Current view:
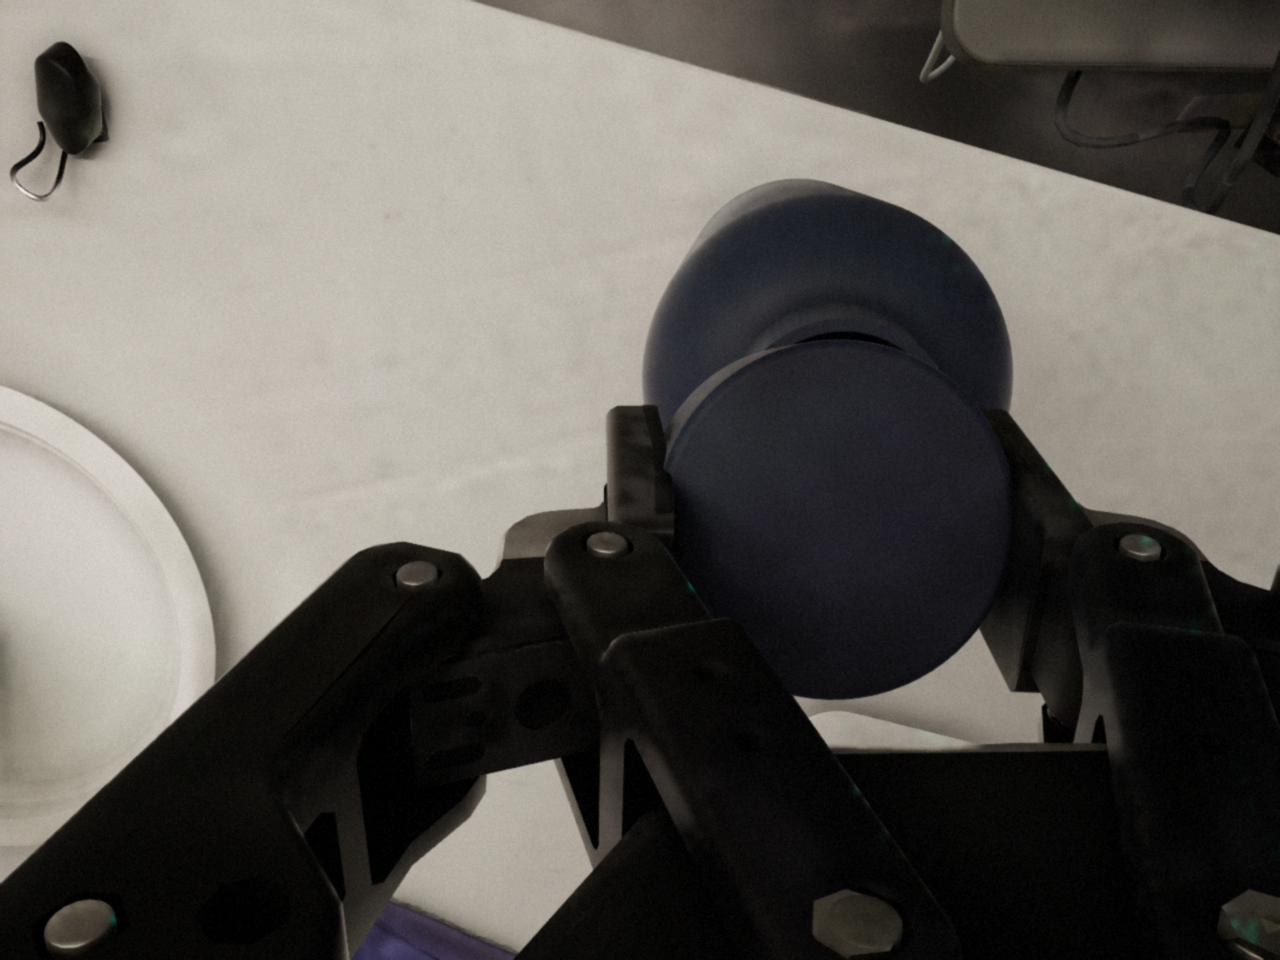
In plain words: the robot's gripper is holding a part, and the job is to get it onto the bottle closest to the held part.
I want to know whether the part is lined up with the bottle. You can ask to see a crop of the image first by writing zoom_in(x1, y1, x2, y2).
zoom_in(620, 190, 1120, 690)
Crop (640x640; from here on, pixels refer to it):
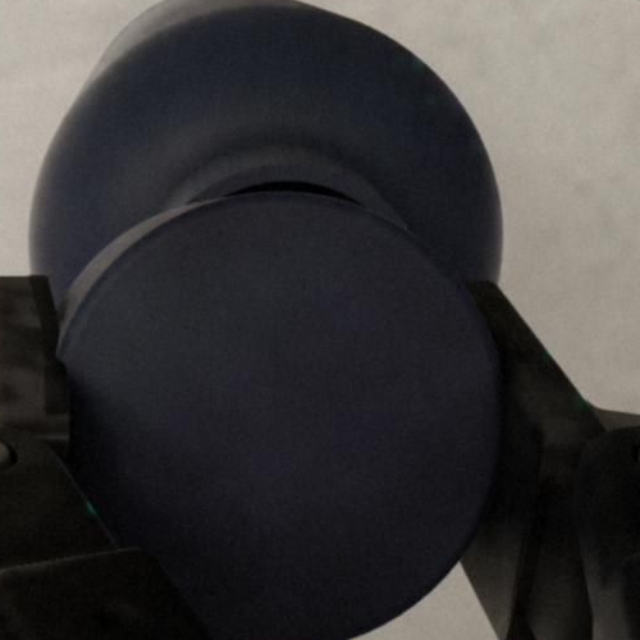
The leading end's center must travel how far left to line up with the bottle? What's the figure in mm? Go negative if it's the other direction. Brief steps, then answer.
Leading end at (232, 396), bottle at (283, 309)
Gap along the axis ≈ 31.9 mm
Pushed straight on, it lands at (222, 330)
Its miss has a component of 60.6 px left
Scale that way ≈ 8.0 px/mm
Offset = 60.6 / 8.0 = 7.6 mm
So: -7.6
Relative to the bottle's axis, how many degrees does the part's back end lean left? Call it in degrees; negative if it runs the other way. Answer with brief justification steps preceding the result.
Leading end at (232, 396)
20 mm back along its center line: (264, 416)
If it were straight, that would be at (240, 451)
The difference has a component of 22.3 px right
At about 10.55 px/mm, that's 22.3 / 10.55 = 2.1 mm
Its back end leans asin(2.1 / 20) = 6° that way, so its leading end points left
So: -6
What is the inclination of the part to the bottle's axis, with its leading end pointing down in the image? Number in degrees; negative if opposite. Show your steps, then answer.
Leading end at (232, 396)
20 mm back along its center line: (264, 416)
If it were straight, that would be at (240, 451)
The difference has a component of 33.7 px up in the image
At about 10.05 px/mm, that's 33.7 / 10.05 = 3.4 mm
Its back end leans asin(3.4 / 20) = 10° that way, so its leading end points down in the image
So: 10
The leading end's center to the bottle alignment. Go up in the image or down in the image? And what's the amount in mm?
2.9 mm up
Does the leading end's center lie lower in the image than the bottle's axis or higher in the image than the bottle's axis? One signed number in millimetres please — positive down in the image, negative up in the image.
2.9
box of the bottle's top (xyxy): [137, 163, 432, 449]
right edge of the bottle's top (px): (432, 311)
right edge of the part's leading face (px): (427, 398)
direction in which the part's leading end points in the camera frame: [-0.03, -0.08, 1.00]
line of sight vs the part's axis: 10°
